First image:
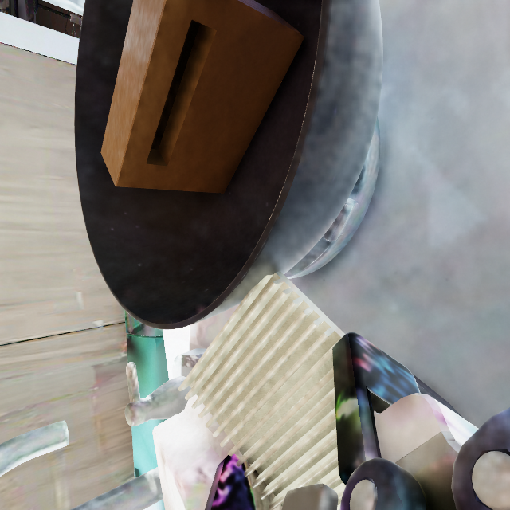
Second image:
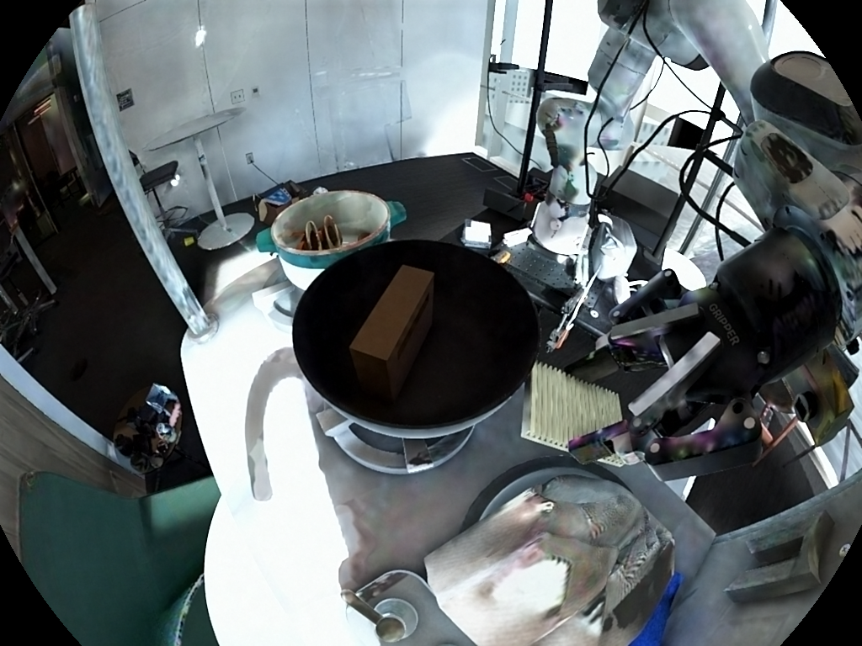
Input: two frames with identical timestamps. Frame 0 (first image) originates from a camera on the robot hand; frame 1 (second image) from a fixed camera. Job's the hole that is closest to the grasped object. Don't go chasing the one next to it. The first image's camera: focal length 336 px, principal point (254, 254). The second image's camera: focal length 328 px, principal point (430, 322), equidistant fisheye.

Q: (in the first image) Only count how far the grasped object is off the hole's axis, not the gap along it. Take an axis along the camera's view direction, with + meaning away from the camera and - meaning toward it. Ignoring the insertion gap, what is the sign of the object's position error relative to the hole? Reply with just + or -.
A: +
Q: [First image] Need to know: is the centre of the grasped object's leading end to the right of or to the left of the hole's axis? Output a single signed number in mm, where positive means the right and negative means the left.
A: -27.3
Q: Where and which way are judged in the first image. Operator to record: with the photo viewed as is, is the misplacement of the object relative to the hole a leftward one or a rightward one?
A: Leftward
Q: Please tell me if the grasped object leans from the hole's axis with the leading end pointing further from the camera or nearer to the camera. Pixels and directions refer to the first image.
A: Nearer
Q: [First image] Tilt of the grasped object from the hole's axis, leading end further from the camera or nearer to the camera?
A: Nearer
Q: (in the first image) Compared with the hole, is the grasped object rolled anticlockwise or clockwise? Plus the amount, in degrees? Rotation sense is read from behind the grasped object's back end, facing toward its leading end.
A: Clockwise, 10°
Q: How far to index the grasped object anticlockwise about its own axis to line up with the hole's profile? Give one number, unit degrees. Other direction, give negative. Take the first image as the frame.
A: 10
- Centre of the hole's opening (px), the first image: (177, 104)
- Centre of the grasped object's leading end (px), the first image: (222, 333)
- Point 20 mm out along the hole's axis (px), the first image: (197, 132)
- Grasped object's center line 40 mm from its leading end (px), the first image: (312, 437)
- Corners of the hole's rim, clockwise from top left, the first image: (191, 19), (216, 30), (167, 166), (145, 163)
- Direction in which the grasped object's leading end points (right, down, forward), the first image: [-0.67, -0.66, 0.34]
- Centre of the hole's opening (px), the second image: (414, 324)
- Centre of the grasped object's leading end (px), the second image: (527, 394)
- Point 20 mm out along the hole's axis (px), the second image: (441, 332)
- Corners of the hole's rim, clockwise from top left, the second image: (429, 291), (428, 301), (398, 361), (397, 352)
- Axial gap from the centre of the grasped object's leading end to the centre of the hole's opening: 86.2 mm
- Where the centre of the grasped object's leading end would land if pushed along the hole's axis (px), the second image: (395, 353)
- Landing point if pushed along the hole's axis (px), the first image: (139, 167)
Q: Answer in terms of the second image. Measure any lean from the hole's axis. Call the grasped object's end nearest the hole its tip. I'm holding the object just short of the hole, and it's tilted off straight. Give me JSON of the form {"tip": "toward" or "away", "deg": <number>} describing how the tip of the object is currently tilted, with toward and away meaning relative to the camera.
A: {"tip": "toward", "deg": 14}
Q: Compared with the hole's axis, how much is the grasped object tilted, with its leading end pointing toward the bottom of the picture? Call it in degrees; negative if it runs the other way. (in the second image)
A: -5
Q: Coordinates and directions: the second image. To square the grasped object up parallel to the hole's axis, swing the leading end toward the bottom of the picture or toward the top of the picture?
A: Down
